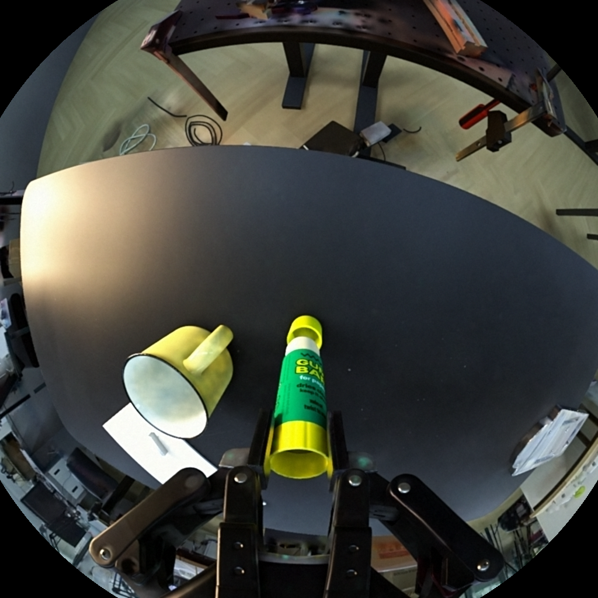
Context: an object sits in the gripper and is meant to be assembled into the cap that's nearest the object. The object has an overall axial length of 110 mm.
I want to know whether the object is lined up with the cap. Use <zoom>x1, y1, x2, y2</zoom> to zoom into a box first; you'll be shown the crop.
<zoom>230, 290, 390, 450</zoom>
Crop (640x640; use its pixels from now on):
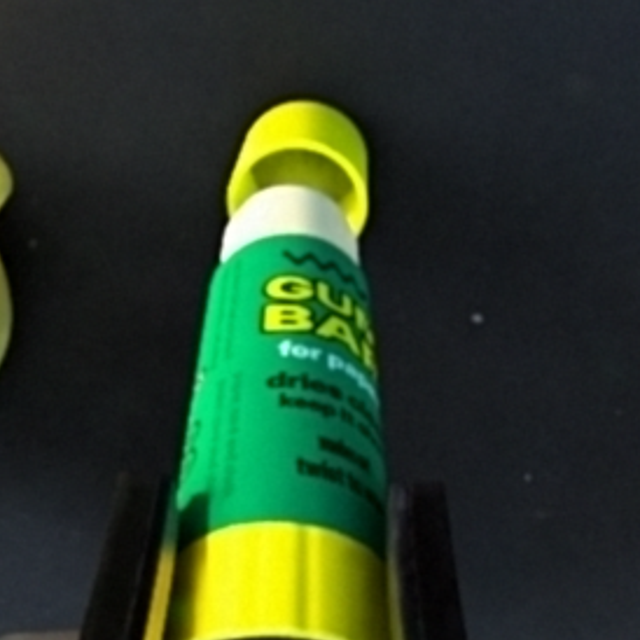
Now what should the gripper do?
Tilt the object's back end 4° left and 4° to the near side, pivoting on its leading end. Move the object 0.16 cm to the near side. Then slide it straight in.
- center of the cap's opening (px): (296, 205)
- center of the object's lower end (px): (291, 236)
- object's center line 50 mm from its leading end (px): (286, 389)
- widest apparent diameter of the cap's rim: 125 px
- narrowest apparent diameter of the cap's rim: 111 px
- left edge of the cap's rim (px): (234, 193)
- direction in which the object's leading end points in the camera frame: [0.03, -0.32, 0.95]
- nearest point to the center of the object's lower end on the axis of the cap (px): (292, 229)
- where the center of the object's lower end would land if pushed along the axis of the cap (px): (295, 211)
